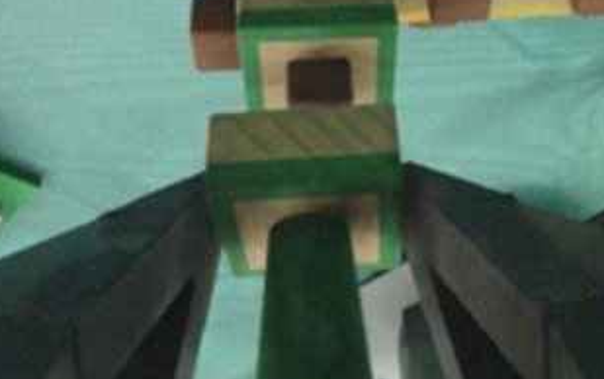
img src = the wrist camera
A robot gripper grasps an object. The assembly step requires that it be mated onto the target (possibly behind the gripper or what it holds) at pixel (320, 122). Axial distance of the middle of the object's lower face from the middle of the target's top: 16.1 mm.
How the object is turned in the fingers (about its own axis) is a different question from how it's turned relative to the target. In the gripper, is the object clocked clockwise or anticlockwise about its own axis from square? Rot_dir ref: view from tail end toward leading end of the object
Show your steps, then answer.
Across its leading end, its midline runs from (220, 163) to (395, 152)
Square in the fingers, that would run from (219, 161) to (394, 153)
So it's rolled about 2° anticlockwise
Answer: anticlockwise
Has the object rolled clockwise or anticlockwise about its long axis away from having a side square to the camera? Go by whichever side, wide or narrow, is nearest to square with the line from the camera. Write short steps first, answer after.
Across its leading end, its midline runs from (220, 163) to (395, 152)
Square to the camera, that would run from (219, 160) to (394, 154)
So it's rolled about 3° anticlockwise
Answer: anticlockwise
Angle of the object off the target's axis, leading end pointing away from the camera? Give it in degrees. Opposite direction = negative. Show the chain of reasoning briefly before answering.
If it were straight, the object would be seen about 52° from end-on
It's seen about 56° from end-on
Its tail end leans 56 - 52 = 4° further from the camera, so its leading end points nearer to the camera
Answer: -4
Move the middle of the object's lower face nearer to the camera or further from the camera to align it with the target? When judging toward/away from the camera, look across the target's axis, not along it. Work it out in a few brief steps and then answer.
Leading end at (307, 157), target at (320, 122)
Gap along the axis ≈ 16.1 mm
Pushed straight on, it lands at (305, 91)
Its miss has a component of 31.8 px nearer to the camera
Scale that way ≈ 3.42 px/mm
Offset = 31.8 / 3.42 = 9.3 mm
Answer: further
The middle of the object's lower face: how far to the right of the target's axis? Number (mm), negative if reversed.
-2.8
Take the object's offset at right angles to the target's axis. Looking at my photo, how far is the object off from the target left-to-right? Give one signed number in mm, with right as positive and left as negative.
-2.8 mm
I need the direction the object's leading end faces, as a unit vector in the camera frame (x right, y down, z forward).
[-0.02, -0.84, 0.55]
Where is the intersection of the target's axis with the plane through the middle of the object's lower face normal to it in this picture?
(323, 187)
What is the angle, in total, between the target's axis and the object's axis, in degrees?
4 deg
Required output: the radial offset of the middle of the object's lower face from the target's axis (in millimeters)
9.7 mm
